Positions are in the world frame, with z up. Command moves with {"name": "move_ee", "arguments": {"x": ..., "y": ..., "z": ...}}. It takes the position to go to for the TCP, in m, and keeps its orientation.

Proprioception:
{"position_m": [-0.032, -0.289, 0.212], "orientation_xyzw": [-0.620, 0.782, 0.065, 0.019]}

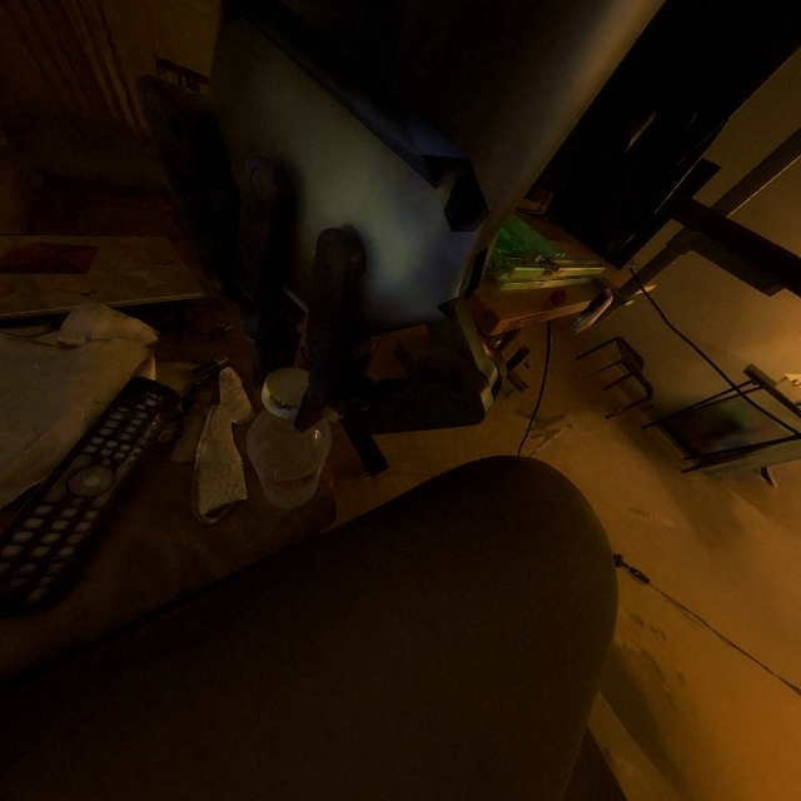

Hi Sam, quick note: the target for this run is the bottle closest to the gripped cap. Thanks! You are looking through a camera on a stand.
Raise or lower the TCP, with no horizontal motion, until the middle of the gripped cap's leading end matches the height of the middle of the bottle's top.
{"name": "move_ee", "arguments": {"x": -0.032, "y": -0.289, "z": 0.178}}

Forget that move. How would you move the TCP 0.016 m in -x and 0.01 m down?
{"name": "move_ee", "arguments": {"x": -0.048, "y": -0.289, "z": 0.202}}
